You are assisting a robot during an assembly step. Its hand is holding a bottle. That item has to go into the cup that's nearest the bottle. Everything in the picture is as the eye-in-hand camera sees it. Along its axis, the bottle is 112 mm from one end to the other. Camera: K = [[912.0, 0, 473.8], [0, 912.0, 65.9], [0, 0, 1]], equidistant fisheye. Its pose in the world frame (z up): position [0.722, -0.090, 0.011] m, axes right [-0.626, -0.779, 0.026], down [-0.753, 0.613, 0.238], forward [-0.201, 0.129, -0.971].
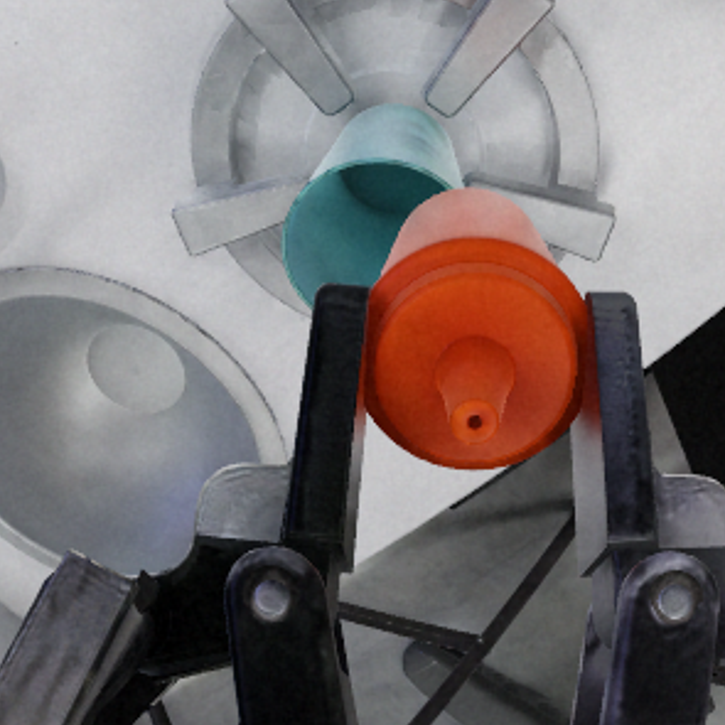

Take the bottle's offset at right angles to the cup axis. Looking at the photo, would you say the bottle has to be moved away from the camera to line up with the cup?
Yes

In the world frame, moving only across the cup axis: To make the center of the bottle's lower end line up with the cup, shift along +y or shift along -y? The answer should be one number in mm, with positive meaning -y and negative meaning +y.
-17.2

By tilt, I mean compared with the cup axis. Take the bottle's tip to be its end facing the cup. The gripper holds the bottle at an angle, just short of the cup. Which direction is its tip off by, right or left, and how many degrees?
Right, 2 degrees

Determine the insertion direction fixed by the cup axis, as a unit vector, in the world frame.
[0.00, 0.00, -1.00]

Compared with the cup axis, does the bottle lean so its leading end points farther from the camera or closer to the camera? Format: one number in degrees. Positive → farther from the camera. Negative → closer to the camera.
+17

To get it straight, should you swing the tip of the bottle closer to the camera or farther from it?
closer

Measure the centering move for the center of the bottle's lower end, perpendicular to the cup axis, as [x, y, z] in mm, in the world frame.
[12.3, 17.2, 0.0]

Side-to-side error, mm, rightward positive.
21.0 mm

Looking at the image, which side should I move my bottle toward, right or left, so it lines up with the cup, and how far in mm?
Left, 21.0 mm

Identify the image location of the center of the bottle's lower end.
(468, 261)

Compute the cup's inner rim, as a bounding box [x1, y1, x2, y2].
[286, 163, 476, 333]

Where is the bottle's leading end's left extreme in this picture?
(393, 256)

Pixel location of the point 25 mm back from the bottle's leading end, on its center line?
(469, 280)

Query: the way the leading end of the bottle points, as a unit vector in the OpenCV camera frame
[-0.02, 0.05, 1.00]

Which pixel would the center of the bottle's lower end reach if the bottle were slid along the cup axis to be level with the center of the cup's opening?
(467, 247)
